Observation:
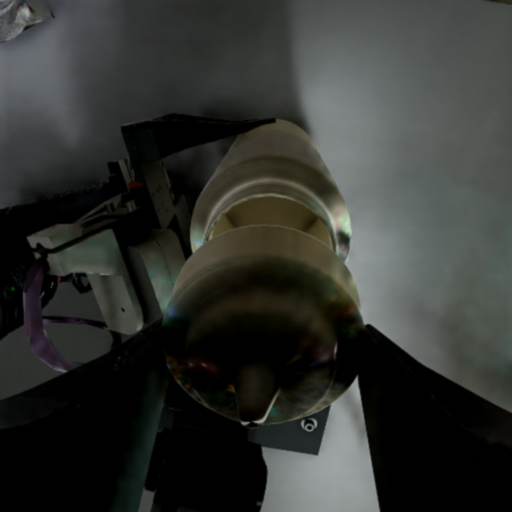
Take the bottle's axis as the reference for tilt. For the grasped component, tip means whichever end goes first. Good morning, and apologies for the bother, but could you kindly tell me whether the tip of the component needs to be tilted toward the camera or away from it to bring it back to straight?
Away
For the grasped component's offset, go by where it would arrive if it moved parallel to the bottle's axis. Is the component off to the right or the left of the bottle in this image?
The left
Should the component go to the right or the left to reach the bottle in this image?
The right
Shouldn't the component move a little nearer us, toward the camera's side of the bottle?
Yes
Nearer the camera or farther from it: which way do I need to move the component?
Nearer the camera.
